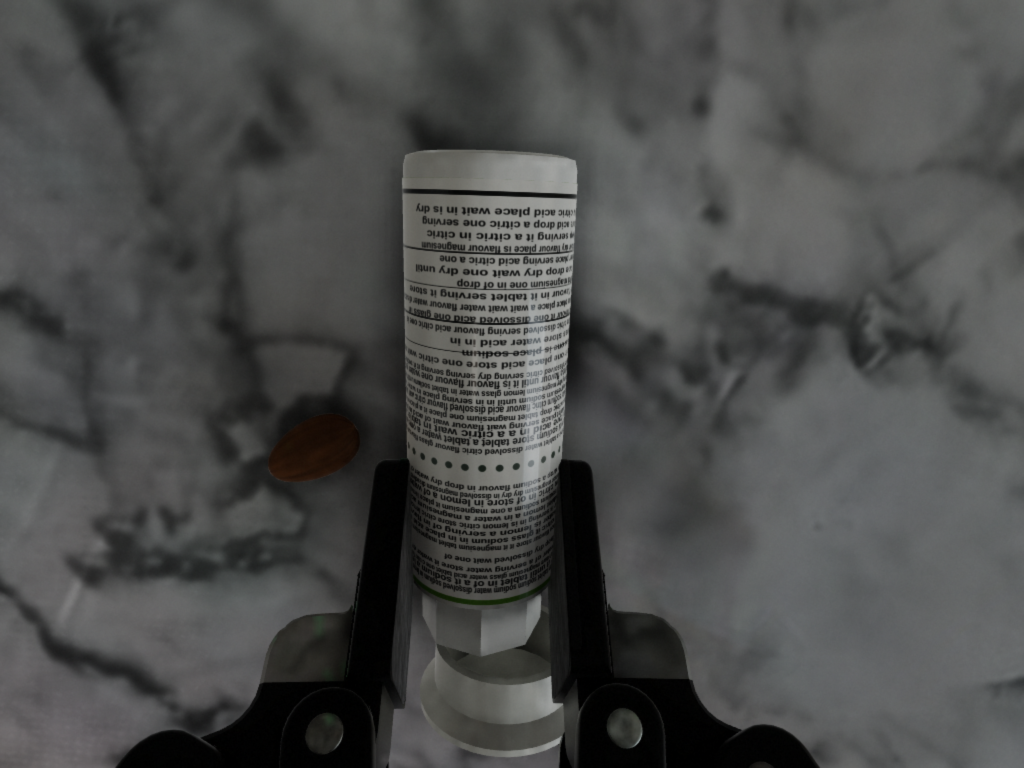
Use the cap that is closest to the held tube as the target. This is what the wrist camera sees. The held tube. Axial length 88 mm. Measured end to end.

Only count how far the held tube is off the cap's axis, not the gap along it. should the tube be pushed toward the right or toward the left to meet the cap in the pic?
toward the right
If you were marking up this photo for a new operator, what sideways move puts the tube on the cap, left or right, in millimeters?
Right, 5 mm
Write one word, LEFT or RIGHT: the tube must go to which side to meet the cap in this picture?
RIGHT
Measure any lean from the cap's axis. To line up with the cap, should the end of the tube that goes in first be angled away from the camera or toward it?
toward
